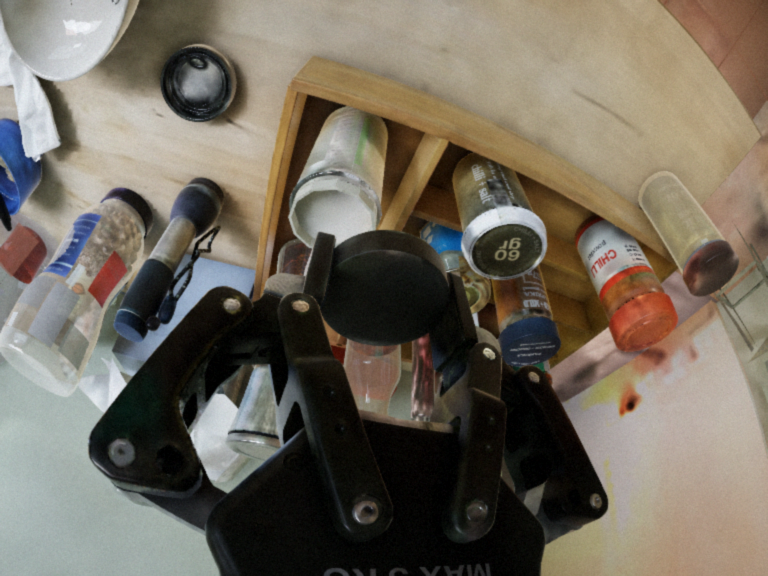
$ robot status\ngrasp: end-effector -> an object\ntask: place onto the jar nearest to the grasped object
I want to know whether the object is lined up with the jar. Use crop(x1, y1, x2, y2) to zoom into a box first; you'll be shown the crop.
crop(130, 100, 510, 480)
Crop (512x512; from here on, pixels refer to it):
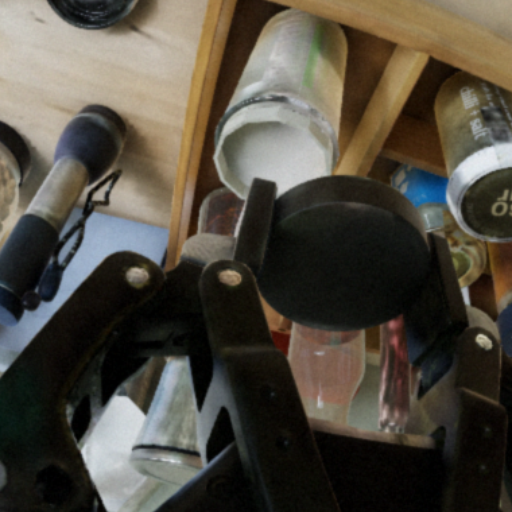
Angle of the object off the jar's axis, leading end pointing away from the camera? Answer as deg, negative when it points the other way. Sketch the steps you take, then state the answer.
Leading end at (341, 246)
10 mm back along its center line: (342, 270)
If it were straight, that would be at (340, 273)
The difference has a component of 3.3 px nearer to the camera
At about 2.24 px/mm, that's 3.3 / 2.24 = 1.5 mm
Its back end leans asin(1.5 / 10) = 9° that way, so its leading end points further from the camera
Answer: 9
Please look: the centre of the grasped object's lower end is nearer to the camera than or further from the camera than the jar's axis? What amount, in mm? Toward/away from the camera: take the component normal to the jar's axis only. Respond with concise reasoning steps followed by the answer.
Leading end at (341, 246), jar at (271, 166)
Gap along the axis ≈ 43.3 mm
Pushed straight on, it lands at (347, 155)
Its miss has a component of 22.6 px nearer to the camera
Scale that way ≈ 2.13 px/mm
Offset = 22.6 / 2.13 = 10.6 mm
Answer: nearer, 10.6 mm
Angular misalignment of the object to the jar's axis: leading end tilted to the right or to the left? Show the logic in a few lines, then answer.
Leading end at (341, 246)
10 mm back along its center line: (342, 270)
If it were straight, that would be at (340, 273)
The difference has a component of 1.7 px to the right
At about 3.57 px/mm, that's 1.7 / 3.57 = 0.5 mm
Its back end leans asin(0.5 / 10) = 3° that way, so its leading end points to the left
Answer: left
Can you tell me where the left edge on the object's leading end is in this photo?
(256, 236)
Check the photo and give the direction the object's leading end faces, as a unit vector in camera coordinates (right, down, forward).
[-0.02, -0.67, 0.75]
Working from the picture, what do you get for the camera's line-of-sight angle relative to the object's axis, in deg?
41°
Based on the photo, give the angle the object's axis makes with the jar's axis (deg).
9°
